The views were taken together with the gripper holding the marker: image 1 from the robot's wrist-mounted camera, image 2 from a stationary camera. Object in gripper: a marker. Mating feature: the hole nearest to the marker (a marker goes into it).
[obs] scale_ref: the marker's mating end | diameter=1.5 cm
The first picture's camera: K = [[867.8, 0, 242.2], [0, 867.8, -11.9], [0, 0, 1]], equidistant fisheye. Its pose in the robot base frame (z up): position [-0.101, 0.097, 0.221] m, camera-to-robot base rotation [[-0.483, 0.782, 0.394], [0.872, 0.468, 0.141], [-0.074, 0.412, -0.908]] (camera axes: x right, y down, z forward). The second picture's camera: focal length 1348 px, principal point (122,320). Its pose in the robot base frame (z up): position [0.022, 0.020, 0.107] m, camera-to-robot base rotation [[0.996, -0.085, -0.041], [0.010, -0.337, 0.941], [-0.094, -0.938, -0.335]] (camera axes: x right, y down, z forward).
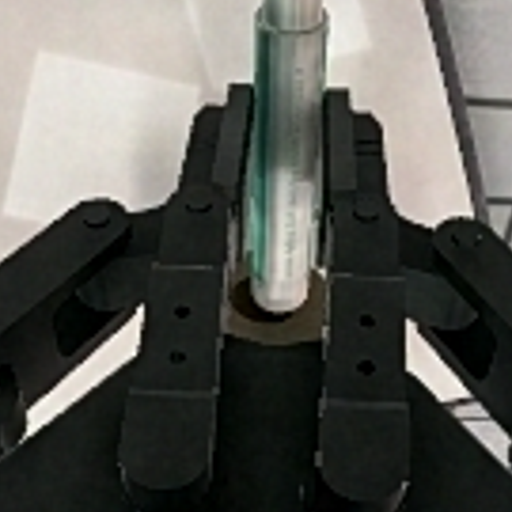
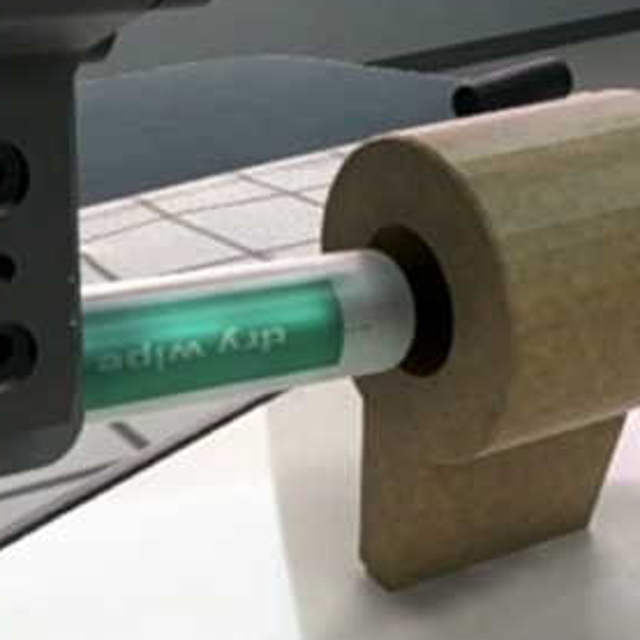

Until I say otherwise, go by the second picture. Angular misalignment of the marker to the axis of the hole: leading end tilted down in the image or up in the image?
down
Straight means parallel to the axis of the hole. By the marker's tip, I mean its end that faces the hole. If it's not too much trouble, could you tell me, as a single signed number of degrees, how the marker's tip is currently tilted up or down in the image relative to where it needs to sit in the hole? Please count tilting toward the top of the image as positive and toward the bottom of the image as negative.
-4°
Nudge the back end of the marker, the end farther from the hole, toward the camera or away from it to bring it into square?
Away from it
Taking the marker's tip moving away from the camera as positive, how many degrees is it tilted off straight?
7°
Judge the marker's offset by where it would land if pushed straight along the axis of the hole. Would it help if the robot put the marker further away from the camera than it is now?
No
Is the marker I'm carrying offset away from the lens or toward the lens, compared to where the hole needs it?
It's offset away from the lens.
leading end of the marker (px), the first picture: (279,292)
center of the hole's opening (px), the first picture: (264,299)
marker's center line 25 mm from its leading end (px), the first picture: (282,230)
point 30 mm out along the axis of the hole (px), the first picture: (277,215)
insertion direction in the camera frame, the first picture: [-0.09, 0.90, 0.42]
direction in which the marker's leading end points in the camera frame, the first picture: [0.00, 0.86, 0.51]
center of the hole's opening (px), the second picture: (406,301)
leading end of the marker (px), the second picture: (380,309)
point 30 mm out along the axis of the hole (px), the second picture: (179,357)
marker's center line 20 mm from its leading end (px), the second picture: (241,331)
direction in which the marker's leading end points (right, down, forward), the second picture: [0.89, -0.13, 0.44]
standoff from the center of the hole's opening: 1.2 mm
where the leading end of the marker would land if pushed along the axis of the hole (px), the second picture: (388,306)
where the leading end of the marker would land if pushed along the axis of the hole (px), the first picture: (278,295)
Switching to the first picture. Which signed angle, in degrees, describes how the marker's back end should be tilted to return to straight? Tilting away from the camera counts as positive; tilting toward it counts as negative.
+6°
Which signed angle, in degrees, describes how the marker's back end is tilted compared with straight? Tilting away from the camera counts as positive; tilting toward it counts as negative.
-6°
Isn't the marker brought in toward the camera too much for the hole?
No
